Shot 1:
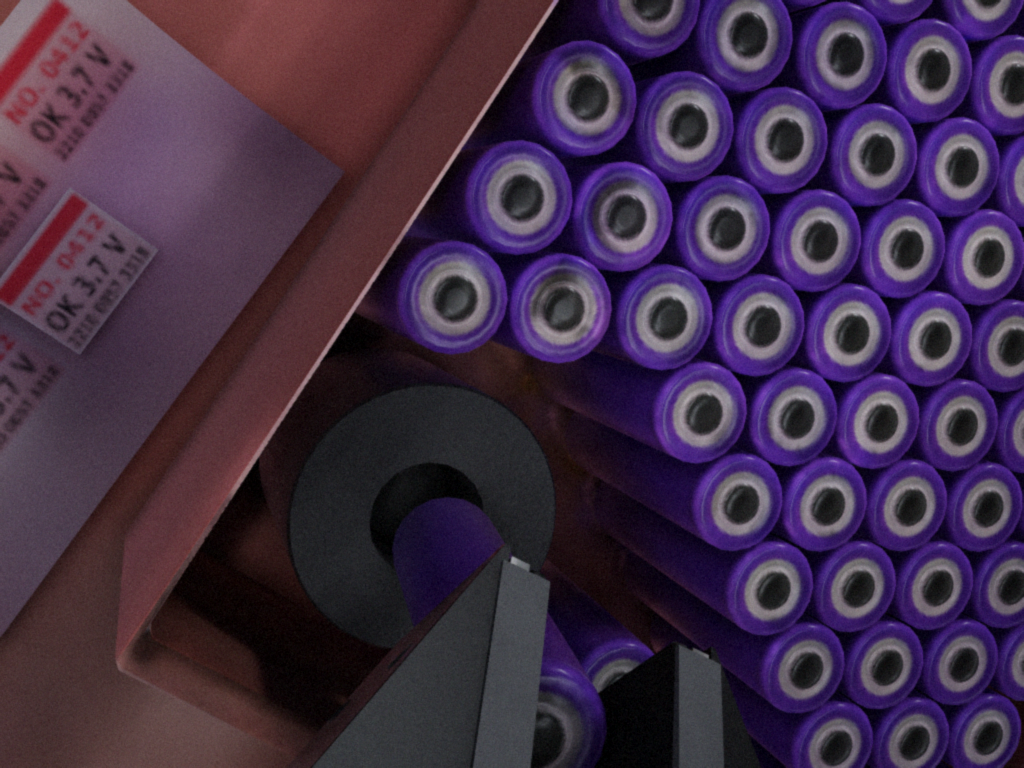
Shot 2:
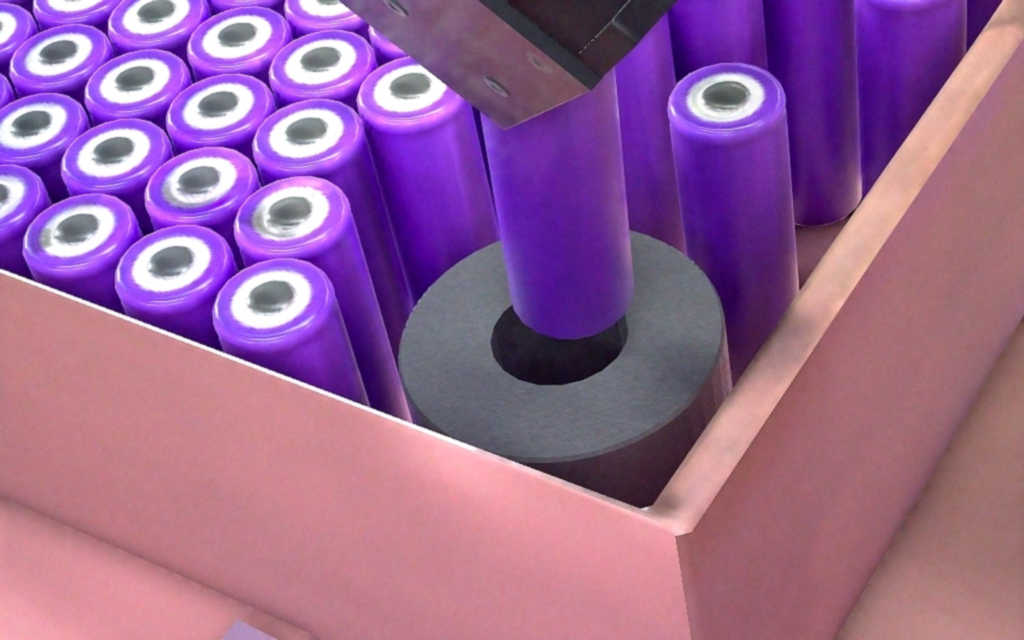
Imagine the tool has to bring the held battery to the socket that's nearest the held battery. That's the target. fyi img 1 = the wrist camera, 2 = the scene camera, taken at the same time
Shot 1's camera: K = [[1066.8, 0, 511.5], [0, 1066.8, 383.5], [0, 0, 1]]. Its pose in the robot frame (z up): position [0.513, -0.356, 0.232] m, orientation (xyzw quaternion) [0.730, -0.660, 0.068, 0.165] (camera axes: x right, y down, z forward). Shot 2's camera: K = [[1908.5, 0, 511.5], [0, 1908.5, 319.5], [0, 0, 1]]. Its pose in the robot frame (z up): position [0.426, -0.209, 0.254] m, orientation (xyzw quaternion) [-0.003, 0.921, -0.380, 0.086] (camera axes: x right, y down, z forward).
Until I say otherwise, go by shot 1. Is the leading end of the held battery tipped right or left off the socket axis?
Right
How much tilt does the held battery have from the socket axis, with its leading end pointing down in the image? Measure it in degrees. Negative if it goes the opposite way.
-2
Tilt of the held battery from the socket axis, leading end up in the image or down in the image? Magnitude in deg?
2° up
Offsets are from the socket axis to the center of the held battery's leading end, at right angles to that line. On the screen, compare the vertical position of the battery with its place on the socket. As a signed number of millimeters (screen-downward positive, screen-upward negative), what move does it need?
-3 mm
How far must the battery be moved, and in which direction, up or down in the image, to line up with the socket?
3 mm up
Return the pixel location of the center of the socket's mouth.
(427, 519)
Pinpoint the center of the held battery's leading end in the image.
(444, 545)
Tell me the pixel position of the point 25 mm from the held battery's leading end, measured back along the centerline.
(470, 603)
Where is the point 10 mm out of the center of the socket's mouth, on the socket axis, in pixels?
(442, 536)
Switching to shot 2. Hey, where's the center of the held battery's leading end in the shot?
(572, 295)
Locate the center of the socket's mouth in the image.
(559, 334)
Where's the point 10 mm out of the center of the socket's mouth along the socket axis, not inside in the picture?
(549, 286)
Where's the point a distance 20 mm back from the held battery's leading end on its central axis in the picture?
(560, 202)
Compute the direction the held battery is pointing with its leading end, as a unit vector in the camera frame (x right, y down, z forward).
[0.11, 0.63, 0.77]
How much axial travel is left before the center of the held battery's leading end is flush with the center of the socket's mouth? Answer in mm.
6 mm
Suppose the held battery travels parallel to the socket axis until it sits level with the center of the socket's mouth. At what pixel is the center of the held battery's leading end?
(578, 325)
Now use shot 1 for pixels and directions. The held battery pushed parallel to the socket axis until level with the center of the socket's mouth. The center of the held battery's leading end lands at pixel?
(434, 535)
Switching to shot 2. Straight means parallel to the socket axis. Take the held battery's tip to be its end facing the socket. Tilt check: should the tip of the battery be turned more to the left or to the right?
right
